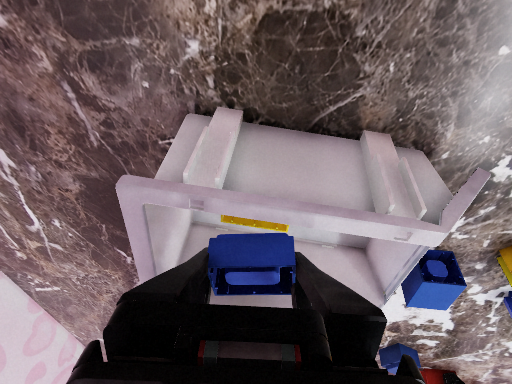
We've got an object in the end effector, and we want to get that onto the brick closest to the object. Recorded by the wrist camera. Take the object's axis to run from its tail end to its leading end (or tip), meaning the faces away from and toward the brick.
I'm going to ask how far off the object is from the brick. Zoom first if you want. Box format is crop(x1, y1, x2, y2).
crop(190, 170, 340, 320)
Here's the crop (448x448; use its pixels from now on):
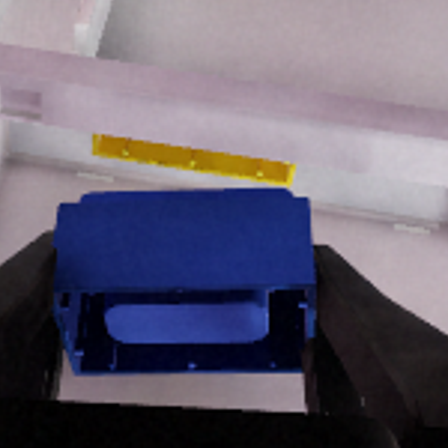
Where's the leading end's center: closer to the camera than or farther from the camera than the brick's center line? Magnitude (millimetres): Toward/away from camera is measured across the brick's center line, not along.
farther, 1.4 mm
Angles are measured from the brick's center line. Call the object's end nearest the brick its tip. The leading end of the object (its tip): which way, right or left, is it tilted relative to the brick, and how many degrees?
Left, 5°
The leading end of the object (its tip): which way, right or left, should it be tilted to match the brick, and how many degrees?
Right, 5°
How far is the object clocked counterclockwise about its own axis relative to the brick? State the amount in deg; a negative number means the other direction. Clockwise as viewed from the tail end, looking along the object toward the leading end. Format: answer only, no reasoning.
10
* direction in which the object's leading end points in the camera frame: [0.03, -0.70, 0.71]
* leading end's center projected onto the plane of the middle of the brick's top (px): (204,131)
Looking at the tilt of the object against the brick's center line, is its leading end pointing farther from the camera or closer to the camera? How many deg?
closer, 1°
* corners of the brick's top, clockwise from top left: (94,57), (318,93), (291,188), (89,156)
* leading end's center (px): (190,228)
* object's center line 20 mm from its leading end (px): (186,315)
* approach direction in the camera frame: [0.11, -0.68, 0.72]
